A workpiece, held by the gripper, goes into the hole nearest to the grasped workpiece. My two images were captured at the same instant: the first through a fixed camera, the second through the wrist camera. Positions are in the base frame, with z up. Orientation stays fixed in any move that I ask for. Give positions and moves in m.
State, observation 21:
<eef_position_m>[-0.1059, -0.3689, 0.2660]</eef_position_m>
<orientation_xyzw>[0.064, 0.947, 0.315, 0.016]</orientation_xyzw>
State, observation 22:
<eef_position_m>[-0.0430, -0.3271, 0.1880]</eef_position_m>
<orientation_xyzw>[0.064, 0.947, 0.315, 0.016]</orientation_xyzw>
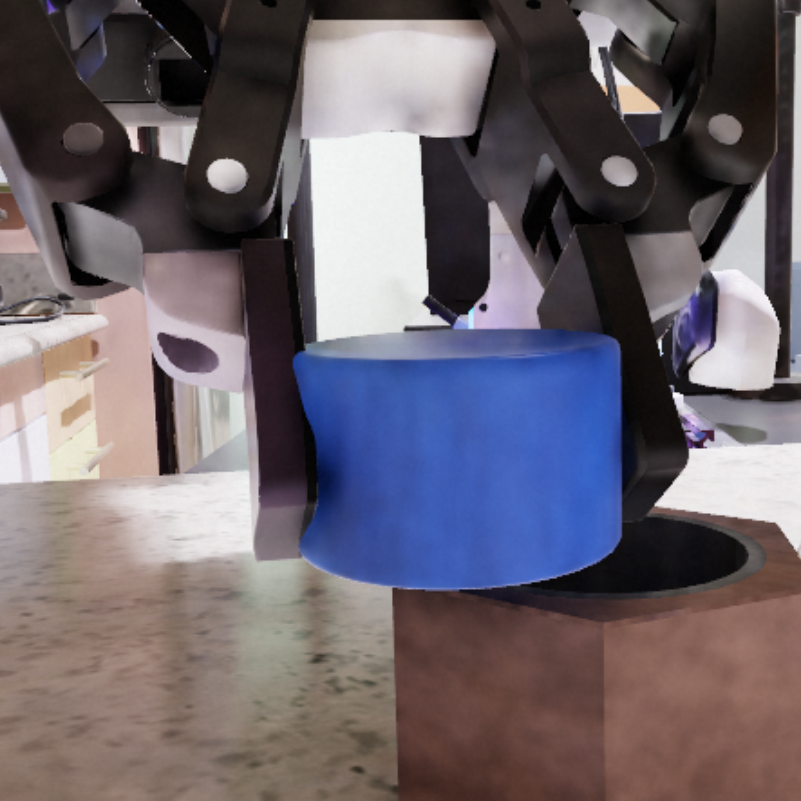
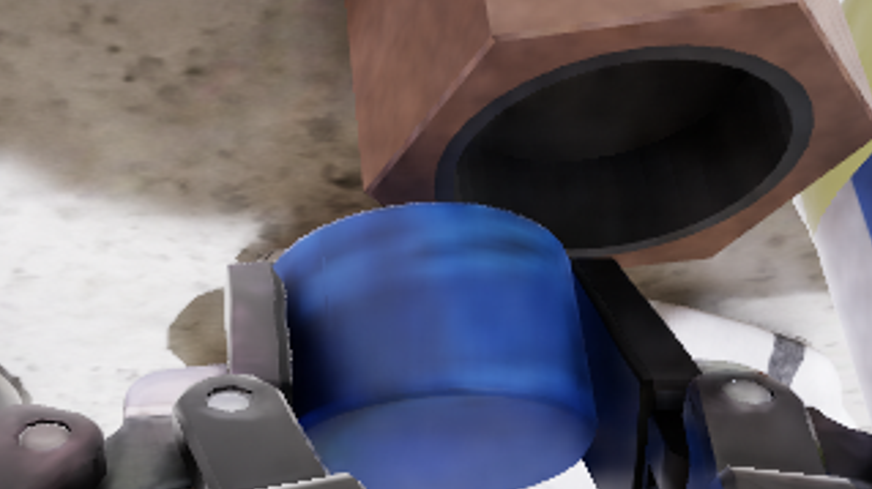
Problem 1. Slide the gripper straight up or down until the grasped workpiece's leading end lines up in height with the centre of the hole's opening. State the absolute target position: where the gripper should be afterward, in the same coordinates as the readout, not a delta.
[-0.0430, -0.3271, 0.1806]
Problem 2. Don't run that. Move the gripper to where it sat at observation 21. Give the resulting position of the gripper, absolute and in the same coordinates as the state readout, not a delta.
[-0.1059, -0.3689, 0.2660]
